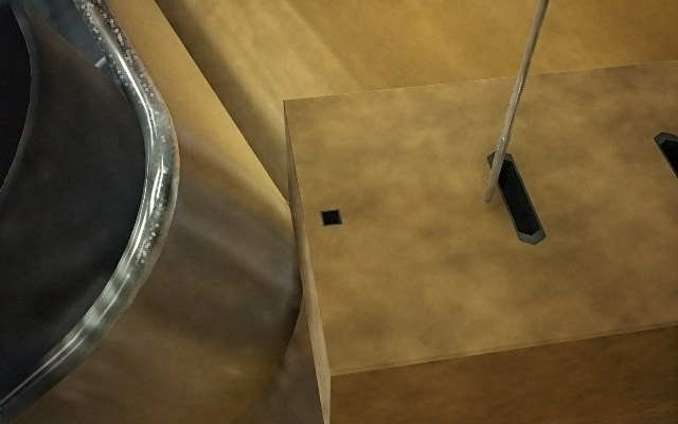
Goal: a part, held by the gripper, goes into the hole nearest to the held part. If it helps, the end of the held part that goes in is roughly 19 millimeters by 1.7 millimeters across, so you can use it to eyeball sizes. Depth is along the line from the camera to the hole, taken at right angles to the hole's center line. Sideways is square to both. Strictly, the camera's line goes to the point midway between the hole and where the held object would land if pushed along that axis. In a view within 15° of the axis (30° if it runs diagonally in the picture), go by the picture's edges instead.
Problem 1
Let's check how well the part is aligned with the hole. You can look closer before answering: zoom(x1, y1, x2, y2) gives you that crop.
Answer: zoom(290, 0, 660, 370)
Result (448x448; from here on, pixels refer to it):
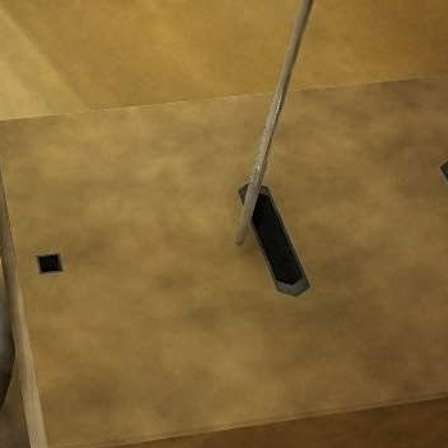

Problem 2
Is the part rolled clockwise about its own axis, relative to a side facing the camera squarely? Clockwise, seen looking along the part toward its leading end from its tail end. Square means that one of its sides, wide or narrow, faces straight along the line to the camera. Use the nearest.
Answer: no

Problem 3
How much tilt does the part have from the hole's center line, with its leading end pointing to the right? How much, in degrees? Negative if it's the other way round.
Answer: -0.8

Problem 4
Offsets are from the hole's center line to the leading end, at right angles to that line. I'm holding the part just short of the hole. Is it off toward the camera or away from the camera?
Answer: It's off away from the camera.

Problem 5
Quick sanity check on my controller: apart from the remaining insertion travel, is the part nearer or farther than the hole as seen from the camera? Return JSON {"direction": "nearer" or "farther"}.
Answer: {"direction": "farther"}

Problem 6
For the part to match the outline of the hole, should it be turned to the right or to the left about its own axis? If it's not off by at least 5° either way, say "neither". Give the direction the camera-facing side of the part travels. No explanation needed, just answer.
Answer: right

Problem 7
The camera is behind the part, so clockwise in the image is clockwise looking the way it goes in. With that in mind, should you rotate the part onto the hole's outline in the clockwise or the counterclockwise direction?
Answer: Rotate it in the counterclockwise direction.

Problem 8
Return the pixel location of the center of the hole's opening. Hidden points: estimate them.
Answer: [272, 236]

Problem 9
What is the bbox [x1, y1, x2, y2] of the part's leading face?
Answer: [233, 177, 258, 247]

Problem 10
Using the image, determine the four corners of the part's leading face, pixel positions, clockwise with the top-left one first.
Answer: [249, 177], [258, 179], [242, 247], [233, 245]

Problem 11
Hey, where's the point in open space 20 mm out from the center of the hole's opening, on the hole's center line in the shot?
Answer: [297, 158]

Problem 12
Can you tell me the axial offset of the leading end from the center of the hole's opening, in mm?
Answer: 1.2 mm

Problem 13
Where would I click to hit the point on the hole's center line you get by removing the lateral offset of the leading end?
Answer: [273, 232]

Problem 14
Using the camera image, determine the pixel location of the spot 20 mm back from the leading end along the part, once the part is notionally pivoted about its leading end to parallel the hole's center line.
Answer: [268, 131]

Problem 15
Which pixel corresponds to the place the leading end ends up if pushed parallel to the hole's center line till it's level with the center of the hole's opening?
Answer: [245, 215]
